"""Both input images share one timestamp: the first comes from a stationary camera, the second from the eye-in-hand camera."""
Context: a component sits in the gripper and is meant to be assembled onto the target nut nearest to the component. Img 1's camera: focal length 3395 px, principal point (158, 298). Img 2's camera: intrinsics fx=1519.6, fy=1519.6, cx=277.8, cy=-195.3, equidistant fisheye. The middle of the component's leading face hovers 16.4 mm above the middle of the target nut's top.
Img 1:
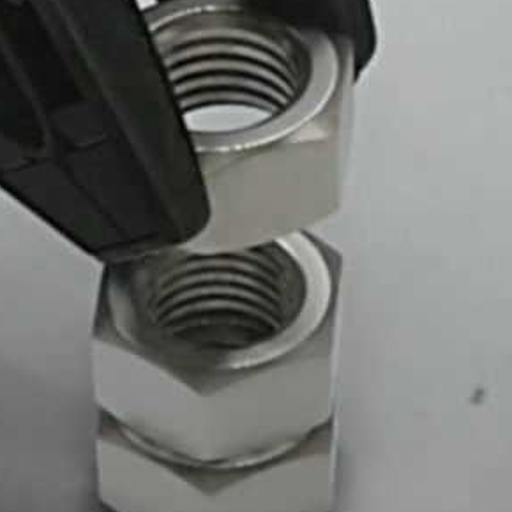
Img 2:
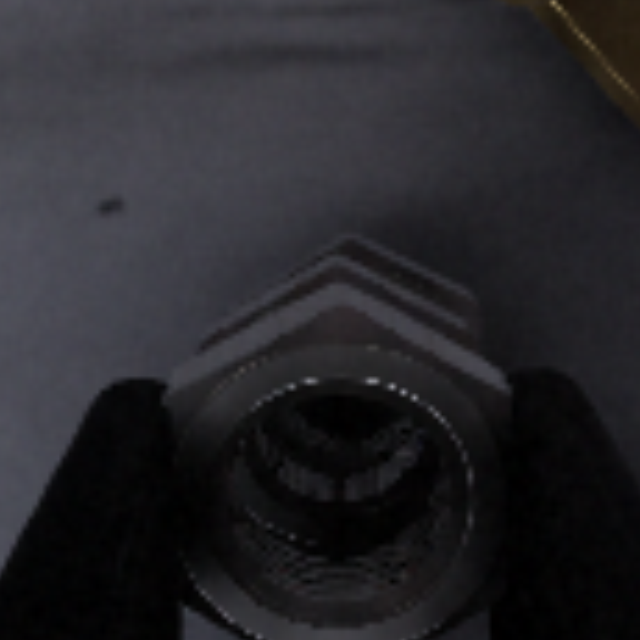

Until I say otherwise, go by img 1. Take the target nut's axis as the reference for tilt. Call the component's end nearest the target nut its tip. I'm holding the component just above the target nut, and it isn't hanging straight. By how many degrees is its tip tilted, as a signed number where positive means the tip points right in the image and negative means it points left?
3°
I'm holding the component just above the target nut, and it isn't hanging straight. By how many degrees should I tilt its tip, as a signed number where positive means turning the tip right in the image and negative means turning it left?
-3°
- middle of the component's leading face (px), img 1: (224, 165)
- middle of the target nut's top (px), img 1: (220, 284)
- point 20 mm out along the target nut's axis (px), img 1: (219, 136)
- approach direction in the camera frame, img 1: [0.02, 0.69, 0.72]
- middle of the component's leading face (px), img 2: (336, 457)
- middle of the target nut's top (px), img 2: (337, 421)
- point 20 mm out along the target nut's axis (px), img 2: (338, 474)
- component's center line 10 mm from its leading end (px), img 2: (338, 496)
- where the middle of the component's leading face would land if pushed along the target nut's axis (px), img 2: (335, 416)
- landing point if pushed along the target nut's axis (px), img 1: (224, 285)
